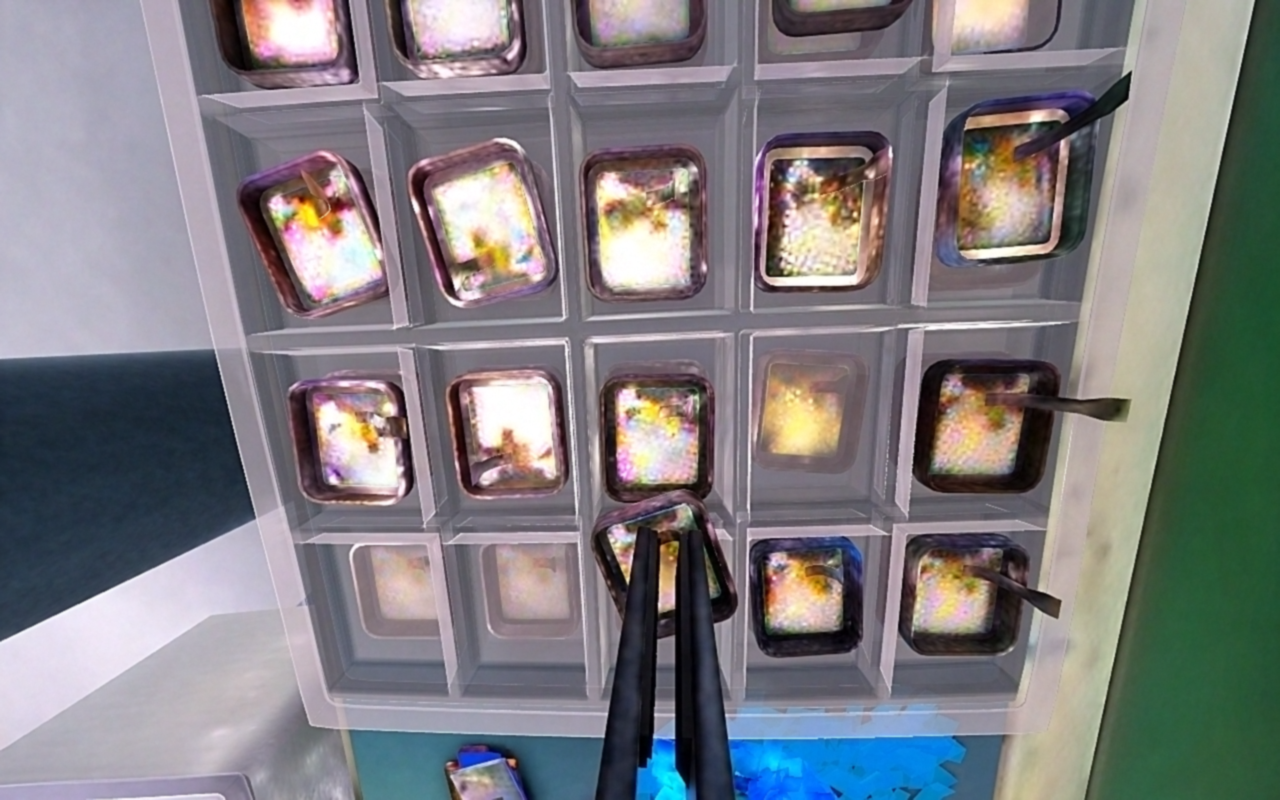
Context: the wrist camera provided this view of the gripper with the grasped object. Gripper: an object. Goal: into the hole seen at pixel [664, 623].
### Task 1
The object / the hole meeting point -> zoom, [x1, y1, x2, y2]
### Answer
[420, 270, 950, 800]
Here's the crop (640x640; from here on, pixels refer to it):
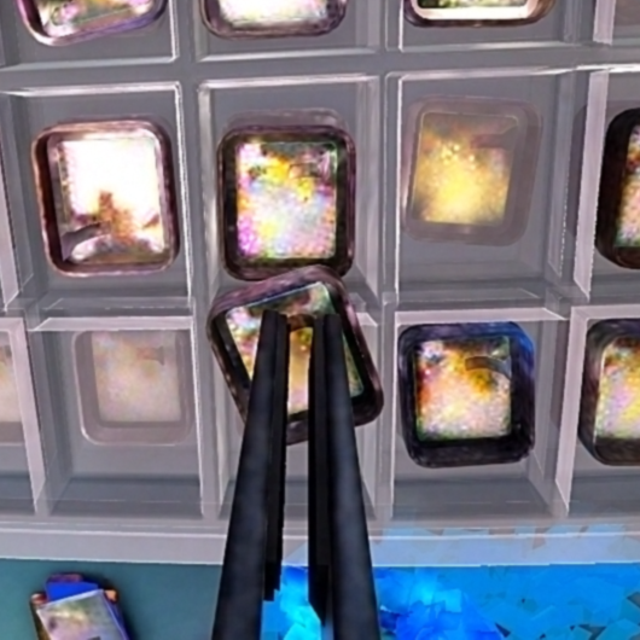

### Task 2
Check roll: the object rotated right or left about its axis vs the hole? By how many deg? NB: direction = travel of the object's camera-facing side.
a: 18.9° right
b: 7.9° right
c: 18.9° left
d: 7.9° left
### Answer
c

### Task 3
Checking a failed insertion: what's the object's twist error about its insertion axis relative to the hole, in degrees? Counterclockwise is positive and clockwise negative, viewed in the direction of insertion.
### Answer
18.9°

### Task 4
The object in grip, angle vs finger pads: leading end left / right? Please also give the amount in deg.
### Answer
left, 0.2°

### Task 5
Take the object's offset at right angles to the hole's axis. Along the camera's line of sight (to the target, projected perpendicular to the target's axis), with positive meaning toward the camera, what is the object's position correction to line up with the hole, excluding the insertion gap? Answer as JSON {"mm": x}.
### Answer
{"mm": -27.9}

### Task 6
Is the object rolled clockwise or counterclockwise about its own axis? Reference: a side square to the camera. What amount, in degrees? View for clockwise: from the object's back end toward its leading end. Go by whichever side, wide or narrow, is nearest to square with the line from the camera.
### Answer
counterclockwise, 19.6°

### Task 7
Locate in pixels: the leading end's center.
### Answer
(294, 347)

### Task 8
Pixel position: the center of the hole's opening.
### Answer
(295, 426)

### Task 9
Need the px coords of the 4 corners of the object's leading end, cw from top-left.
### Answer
(203, 297), (334, 256), (384, 395), (259, 430)

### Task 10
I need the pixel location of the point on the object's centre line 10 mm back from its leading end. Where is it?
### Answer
(294, 369)

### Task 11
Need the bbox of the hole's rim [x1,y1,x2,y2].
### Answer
[208, 325, 380, 519]

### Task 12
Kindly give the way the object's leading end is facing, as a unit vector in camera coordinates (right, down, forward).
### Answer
[0.06, -0.19, 0.98]

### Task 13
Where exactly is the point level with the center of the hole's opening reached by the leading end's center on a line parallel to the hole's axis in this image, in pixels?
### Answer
(294, 342)

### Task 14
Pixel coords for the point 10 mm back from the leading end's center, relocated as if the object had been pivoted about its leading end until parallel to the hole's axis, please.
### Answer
(295, 368)
